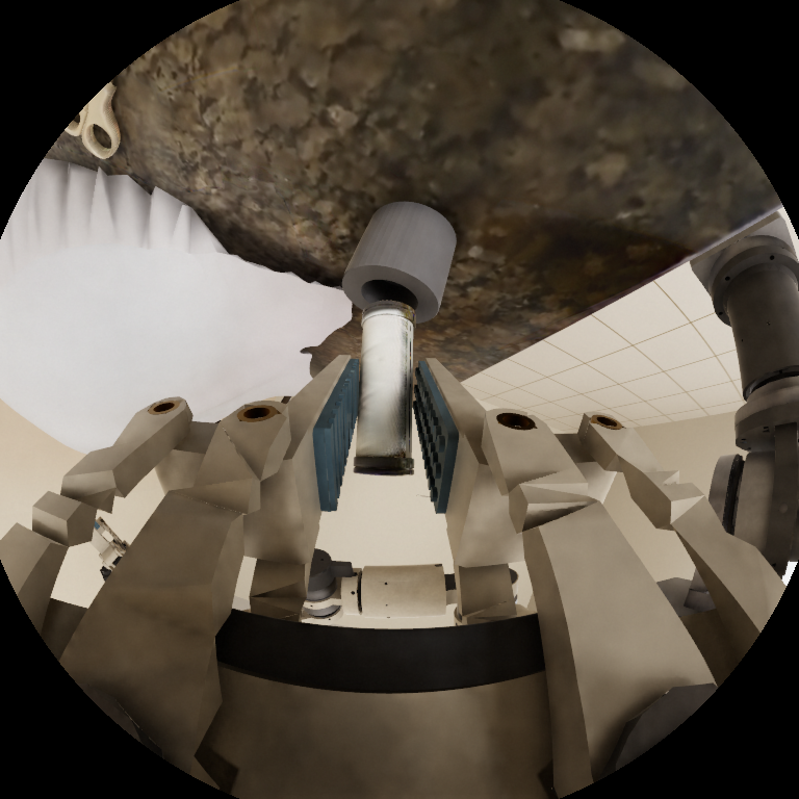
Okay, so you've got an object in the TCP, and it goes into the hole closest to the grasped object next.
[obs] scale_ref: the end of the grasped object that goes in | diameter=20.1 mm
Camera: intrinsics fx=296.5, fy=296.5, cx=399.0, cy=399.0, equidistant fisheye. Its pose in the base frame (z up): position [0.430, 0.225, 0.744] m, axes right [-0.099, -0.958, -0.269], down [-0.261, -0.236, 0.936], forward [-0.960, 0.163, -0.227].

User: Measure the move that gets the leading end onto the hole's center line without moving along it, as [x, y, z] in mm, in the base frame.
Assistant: [-0.2, 2.1, 0.0]
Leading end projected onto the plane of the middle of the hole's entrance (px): [394, 298]
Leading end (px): [389, 313]
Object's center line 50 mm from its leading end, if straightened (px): [347, 442]
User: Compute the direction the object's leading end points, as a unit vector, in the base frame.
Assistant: [0.03, 0.25, -0.97]
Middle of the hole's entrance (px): [389, 297]
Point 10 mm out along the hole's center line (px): [381, 319]
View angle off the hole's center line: 59°
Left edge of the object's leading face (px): [362, 310]
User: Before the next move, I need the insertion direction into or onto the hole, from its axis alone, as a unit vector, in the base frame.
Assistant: [0.00, 0.00, -1.00]
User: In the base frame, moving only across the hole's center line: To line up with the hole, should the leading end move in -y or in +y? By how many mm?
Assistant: +y, 2.1 mm
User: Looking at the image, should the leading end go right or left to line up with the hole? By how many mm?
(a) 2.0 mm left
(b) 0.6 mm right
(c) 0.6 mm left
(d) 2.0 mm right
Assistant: a
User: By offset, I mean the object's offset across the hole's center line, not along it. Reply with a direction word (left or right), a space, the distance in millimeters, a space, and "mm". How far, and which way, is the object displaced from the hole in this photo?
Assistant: right 2.0 mm
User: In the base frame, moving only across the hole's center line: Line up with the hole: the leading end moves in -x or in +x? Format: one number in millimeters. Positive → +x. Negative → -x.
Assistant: -0.2
